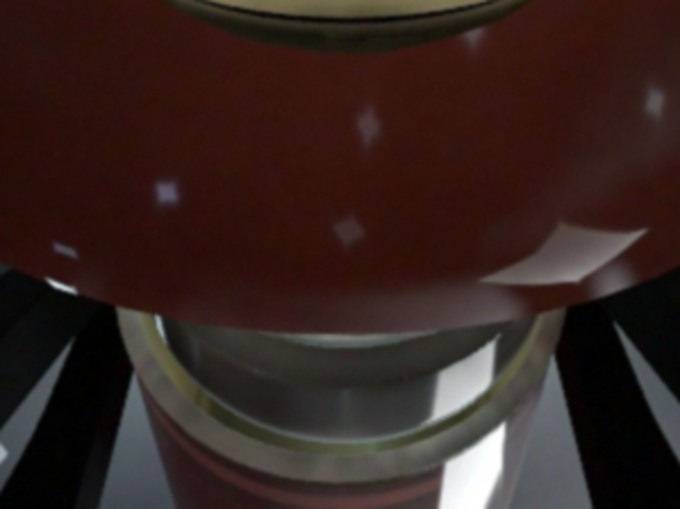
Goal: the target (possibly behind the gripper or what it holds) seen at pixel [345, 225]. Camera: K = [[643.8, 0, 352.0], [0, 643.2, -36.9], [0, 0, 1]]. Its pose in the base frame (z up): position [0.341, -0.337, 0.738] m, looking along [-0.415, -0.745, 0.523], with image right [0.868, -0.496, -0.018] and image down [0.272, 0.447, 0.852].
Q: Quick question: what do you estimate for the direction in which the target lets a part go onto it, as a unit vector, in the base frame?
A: [0.00, 0.00, -1.00]
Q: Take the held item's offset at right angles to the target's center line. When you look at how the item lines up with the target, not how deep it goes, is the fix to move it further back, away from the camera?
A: No
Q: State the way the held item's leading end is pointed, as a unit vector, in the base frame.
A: [-0.04, -0.05, -1.00]
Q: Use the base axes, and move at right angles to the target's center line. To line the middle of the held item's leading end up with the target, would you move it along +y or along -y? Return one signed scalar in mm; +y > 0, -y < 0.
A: 5.3
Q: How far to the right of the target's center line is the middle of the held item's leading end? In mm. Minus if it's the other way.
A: -0.4
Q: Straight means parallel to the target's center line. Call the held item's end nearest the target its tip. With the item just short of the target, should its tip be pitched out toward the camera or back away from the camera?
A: Out toward the camera
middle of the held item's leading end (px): (342, 225)
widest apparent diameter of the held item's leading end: 453 px
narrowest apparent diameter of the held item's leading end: 389 px
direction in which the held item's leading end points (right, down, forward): [0.01, -0.89, -0.46]
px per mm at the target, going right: 7.6
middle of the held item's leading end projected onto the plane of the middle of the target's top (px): (343, 186)
